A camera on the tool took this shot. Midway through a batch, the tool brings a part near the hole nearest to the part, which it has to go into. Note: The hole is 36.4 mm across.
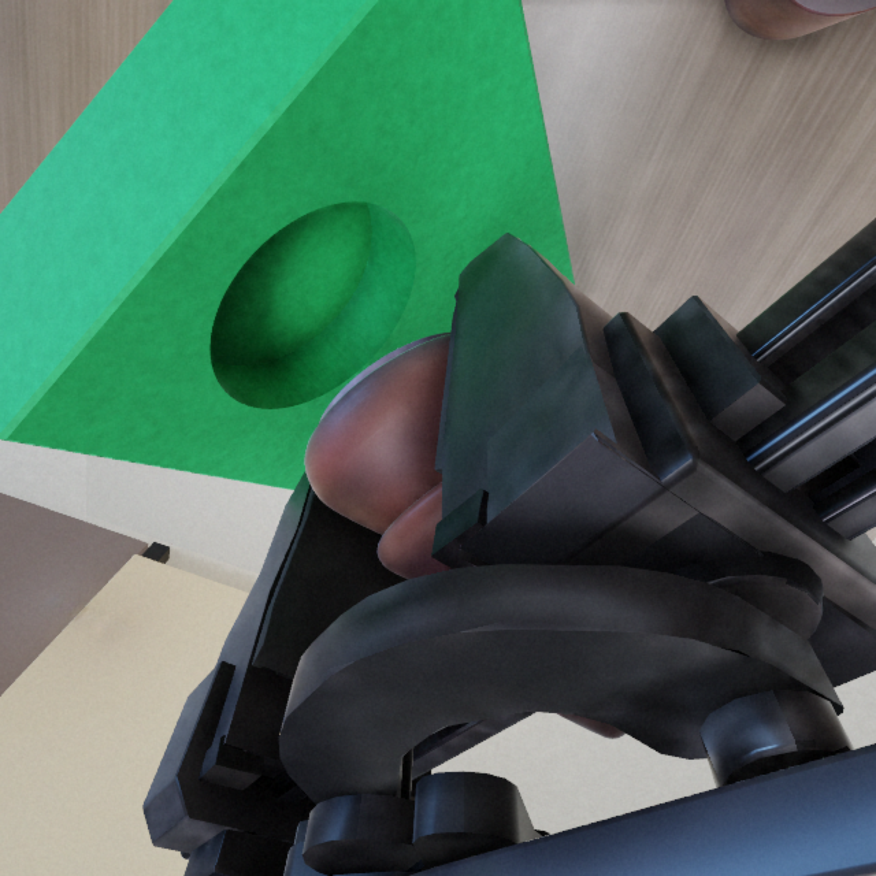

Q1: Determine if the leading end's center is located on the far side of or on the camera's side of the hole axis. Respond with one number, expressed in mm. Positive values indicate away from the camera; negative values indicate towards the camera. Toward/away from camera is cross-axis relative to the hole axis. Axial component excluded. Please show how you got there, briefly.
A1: Leading end at (400, 396), hole at (324, 316)
Gap along the axis ≈ 17.2 mm
Pushed straight in, it lands at (330, 326)
Its miss has a component of 11.2 px away from the camera
Scale that way ≈ 4.03 px/mm
Offset = 11.2 / 4.03 = 2.8 mm
Final answer: 2.8

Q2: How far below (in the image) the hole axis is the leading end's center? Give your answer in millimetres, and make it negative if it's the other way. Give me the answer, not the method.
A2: 0.4

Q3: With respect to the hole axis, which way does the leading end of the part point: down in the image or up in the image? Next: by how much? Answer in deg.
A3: up, 11°
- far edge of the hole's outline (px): (368, 361)
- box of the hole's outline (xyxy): [209, 202, 415, 408]
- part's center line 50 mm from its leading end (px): (616, 722)
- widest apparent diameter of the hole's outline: 245 px
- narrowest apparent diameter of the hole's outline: 157 px
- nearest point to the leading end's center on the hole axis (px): (396, 388)
